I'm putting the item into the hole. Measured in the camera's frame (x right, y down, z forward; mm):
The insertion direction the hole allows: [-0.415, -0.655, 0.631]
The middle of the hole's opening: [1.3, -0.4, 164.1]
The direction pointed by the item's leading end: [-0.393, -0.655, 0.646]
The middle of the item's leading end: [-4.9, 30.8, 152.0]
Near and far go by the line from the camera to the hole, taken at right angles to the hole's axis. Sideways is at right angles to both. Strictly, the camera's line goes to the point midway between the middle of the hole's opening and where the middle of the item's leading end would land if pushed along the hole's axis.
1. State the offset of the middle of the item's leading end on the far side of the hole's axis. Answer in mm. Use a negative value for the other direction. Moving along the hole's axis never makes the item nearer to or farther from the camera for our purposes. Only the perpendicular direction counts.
+6.8

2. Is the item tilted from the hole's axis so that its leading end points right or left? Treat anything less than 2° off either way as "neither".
neither

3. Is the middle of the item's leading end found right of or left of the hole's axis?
left

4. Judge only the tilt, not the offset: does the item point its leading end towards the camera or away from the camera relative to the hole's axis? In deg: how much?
away, 1°
